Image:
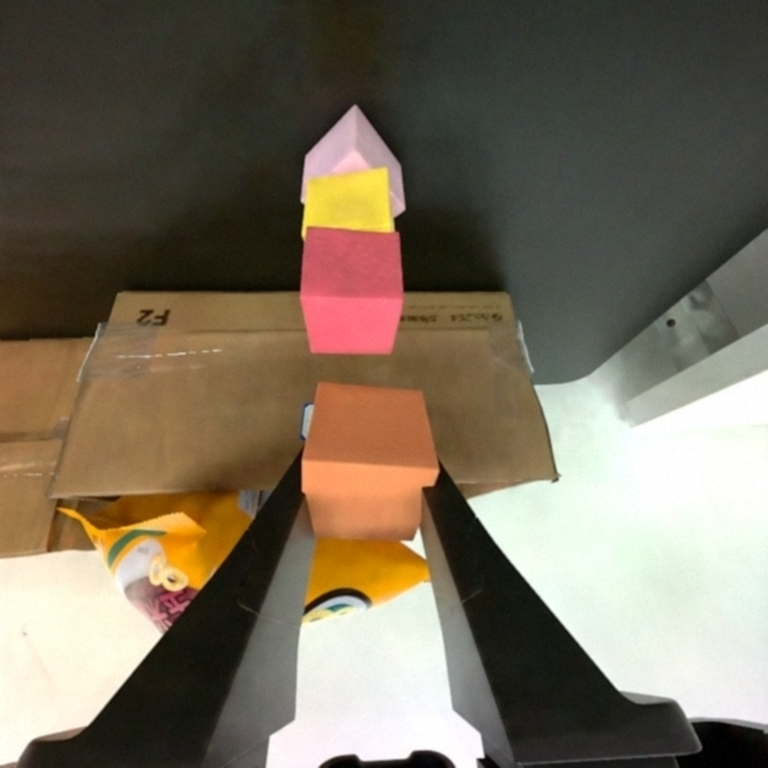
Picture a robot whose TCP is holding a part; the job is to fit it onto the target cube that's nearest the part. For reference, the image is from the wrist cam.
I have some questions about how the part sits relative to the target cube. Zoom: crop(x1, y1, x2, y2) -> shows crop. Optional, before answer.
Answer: crop(180, 240, 480, 540)
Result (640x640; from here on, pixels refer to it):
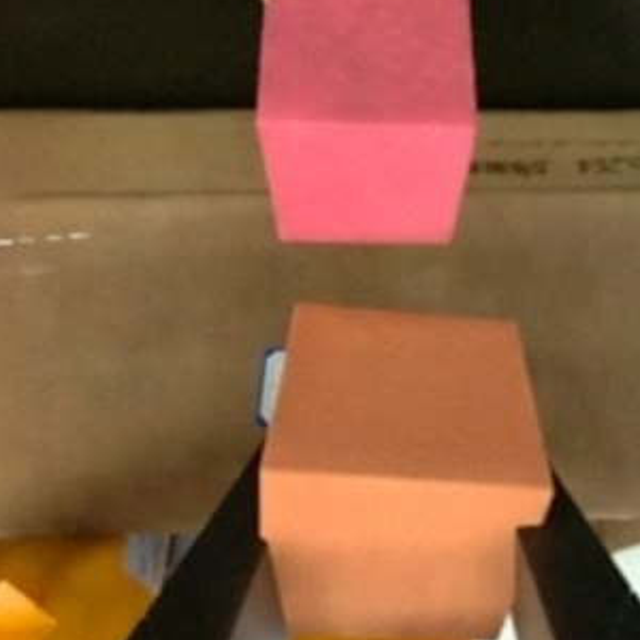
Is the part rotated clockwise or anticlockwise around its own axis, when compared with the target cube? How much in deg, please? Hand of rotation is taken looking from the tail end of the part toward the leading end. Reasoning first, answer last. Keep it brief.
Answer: Across its leading end, its midline runs from [293, 381] to [496, 398]
Matched to the target cube, that would run from [293, 386] to [497, 394]
So it's rolled about 3° clockwise
So: 3° clockwise
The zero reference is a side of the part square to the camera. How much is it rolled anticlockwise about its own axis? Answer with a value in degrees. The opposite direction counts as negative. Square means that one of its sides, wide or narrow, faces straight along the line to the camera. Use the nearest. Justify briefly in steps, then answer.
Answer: Across its leading end, its midline runs from [293, 381] to [496, 398]
Square to the camera, that would run from [294, 389] to [497, 390]
So it's rolled about 6° clockwise
So: -6
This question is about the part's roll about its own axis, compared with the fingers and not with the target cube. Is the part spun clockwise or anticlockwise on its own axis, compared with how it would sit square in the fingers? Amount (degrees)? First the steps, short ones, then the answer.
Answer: Across its leading end, its midline runs from [293, 381] to [496, 398]
Square in the fingers, that would run from [294, 394] to [497, 385]
So it's rolled about 10° clockwise
So: 10° clockwise
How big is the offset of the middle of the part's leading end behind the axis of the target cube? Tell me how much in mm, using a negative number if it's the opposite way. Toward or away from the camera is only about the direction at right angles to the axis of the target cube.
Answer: 9.4
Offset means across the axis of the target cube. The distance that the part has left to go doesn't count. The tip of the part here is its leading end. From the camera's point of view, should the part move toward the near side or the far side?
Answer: Toward the near side.
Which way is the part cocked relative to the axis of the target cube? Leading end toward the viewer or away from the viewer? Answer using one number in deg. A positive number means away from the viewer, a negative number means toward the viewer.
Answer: 30
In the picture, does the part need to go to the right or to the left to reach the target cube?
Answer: It needs to go to the left.
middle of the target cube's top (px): [367, 193]
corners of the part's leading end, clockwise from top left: [296, 298], [516, 319], [478, 465], [291, 452]
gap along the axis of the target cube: 34.3 mm
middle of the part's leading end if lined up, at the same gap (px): [366, 372]
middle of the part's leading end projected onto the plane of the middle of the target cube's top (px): [394, 221]
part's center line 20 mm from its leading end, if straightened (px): [398, 509]
